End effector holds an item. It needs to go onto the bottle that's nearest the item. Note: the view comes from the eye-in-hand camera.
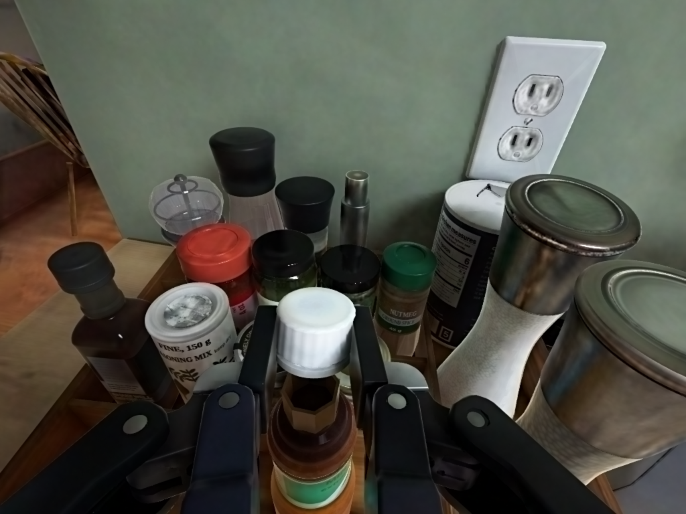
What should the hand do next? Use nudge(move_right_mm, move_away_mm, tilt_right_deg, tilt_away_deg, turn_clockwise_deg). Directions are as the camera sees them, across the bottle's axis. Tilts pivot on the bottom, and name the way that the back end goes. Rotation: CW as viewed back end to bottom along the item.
nudge(-1.9, -0.4, -4, -13, 0)
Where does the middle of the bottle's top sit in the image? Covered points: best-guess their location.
(310, 385)
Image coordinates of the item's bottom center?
(314, 348)
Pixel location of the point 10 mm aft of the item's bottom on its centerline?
(315, 327)
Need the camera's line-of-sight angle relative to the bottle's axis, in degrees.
30.4°
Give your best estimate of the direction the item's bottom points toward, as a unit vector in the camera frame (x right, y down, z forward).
[-0.08, 0.90, 0.44]
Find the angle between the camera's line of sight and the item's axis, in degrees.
48.8°
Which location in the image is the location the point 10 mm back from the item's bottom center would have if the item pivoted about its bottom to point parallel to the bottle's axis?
(313, 331)
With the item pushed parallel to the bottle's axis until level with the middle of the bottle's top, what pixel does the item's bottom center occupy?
(315, 384)
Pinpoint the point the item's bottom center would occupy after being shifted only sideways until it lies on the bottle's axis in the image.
(309, 349)
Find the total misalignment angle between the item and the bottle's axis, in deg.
13.2°
